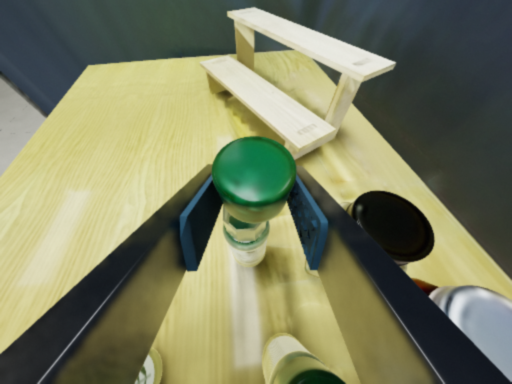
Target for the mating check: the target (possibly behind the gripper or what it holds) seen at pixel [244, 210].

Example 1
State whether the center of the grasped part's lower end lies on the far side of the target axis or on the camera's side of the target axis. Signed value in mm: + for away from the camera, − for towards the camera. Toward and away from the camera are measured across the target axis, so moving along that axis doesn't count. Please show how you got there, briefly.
Lower end at [254, 192], target at [244, 210]
Gap along the axis ≈ 19.9 mm
Pushed straight on, it lands at [254, 209]
Its miss has a component of 0.1 px away from the camera
Scale that way ≈ 1.44 px/mm
Offset = 0.1 / 1.44 = 0.1 mm
Answer: 0.1
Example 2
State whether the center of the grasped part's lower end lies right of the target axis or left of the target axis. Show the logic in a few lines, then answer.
Lower end at [254, 192], target at [244, 210]
Gap along the axis ≈ 19.9 mm
Pushed straight on, it lands at [254, 209]
Its miss has a component of 10.1 px right
Scale that way ≈ 1.61 px/mm
Offset = 10.1 / 1.61 = 6.3 mm
Answer: right
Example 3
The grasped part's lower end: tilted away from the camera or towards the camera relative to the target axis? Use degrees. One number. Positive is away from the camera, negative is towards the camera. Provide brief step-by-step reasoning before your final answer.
If it were straight, the grasped part would be seen about 33° from end-on
It's seen about 28° from end-on
Its top leans 33 - 28 = 5° towards the camera, so its lower end points away from the camera
Answer: 5
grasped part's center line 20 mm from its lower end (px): [254, 169]
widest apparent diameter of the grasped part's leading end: 65 px
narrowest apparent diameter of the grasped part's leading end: 58 px
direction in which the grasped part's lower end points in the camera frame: [0.00, 0.47, 0.88]
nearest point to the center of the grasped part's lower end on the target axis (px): [242, 192]
